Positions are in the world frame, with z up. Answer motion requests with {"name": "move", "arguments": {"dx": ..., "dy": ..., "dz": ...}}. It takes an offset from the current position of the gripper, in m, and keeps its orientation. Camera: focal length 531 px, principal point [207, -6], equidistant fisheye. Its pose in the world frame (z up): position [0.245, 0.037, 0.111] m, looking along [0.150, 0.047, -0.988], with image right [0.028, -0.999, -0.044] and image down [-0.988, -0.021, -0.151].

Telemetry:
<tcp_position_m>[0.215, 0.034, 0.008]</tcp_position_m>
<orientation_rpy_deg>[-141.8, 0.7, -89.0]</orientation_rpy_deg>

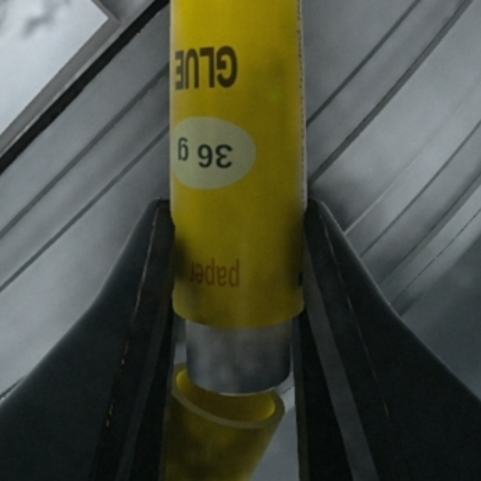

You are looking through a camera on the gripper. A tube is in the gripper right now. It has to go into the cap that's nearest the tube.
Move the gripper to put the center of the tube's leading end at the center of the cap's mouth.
{"name": "move", "arguments": {"dx": -0.008, "dy": 0.002, "dz": -0.005}}

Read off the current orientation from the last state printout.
[-141.8, 0.7, -89.0]

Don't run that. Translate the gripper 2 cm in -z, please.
{"name": "move", "arguments": {"dx": 0.000, "dy": 0.000, "dz": -0.020}}
